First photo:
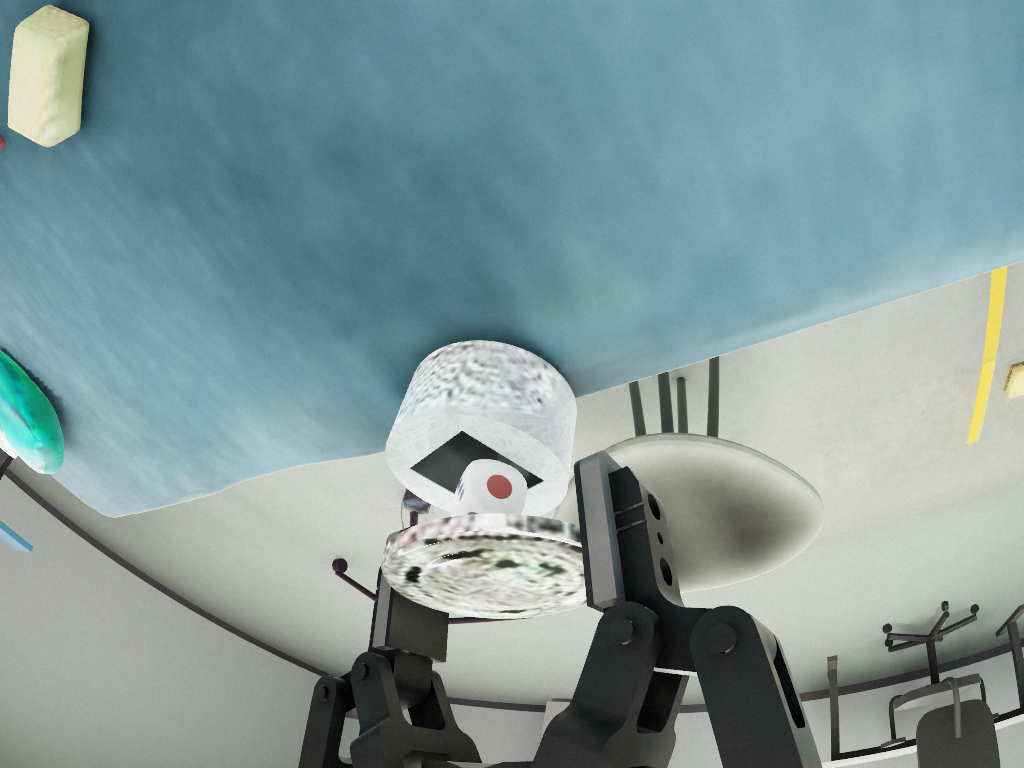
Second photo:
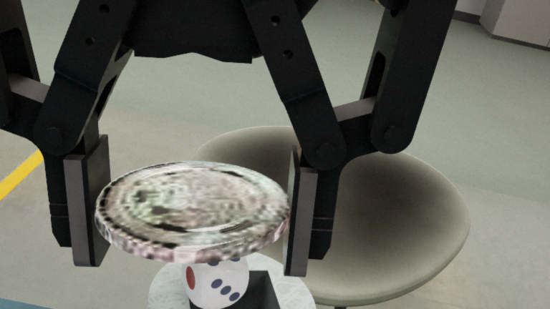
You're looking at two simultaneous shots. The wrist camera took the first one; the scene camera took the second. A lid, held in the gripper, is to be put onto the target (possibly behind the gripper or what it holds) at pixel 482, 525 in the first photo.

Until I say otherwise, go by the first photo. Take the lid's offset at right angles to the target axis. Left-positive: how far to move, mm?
7.2 mm

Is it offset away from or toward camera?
Toward

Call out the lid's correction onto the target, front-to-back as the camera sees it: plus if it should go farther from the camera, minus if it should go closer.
+6.7 mm

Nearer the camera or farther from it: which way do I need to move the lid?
Farther from it.

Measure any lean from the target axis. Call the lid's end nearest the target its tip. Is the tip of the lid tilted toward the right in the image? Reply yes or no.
no

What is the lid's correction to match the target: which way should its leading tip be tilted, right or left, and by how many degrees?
Right, 9 degrees

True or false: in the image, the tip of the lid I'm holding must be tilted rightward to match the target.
True
